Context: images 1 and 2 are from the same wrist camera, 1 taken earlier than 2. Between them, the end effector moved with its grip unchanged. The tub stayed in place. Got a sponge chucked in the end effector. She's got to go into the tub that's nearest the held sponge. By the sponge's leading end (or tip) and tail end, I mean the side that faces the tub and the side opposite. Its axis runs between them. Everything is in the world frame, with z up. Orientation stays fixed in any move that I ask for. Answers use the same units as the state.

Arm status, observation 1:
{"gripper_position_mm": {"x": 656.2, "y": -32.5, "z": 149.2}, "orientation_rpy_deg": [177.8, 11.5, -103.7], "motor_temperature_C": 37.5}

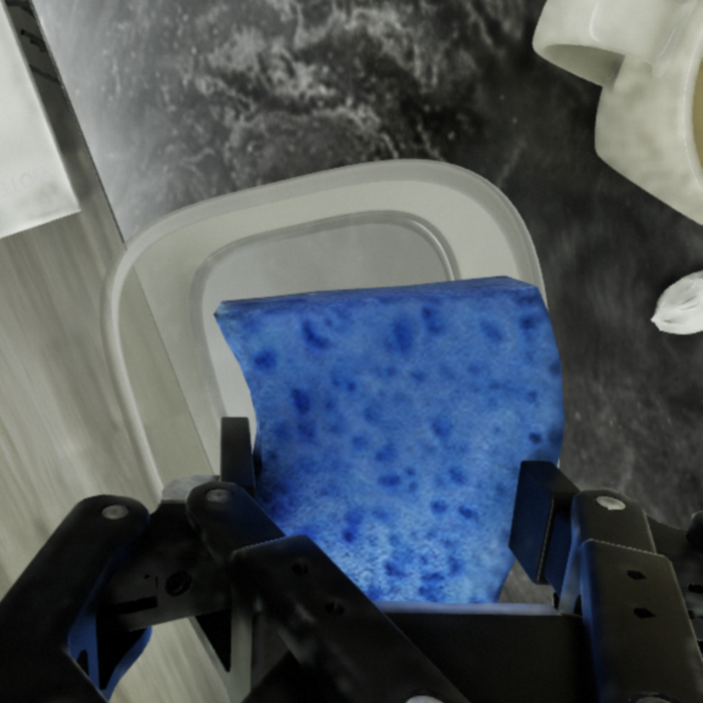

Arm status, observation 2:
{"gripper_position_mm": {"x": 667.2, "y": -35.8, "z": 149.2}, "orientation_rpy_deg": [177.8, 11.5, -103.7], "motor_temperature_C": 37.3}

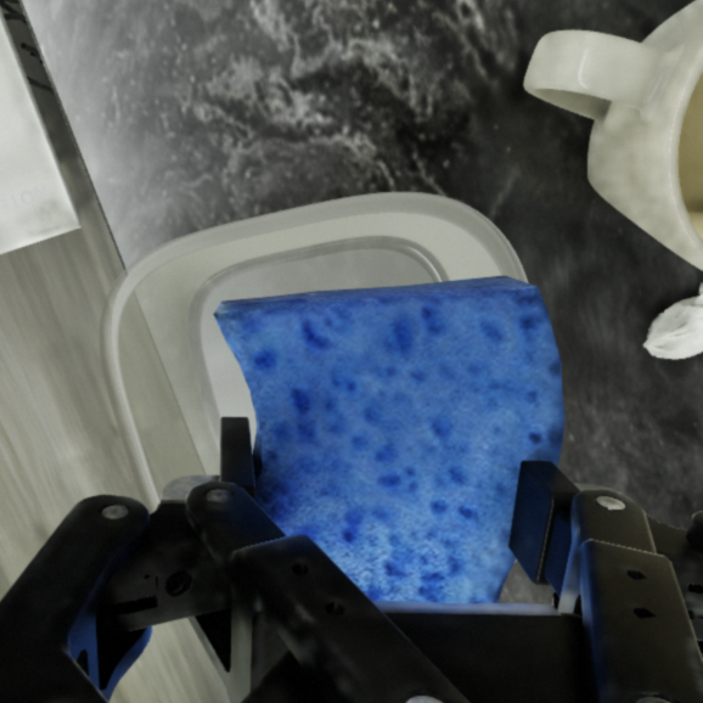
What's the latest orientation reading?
[177.8, 11.5, -103.7]

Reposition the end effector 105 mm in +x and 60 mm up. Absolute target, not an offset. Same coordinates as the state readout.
{"x": 772.2, "y": -35.8, "z": 209.2}

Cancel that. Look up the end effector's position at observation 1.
{"x": 656.2, "y": -32.5, "z": 149.2}

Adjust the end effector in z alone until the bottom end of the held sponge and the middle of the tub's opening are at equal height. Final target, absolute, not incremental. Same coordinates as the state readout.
{"x": 667.2, "y": -35.8, "z": 51.8}
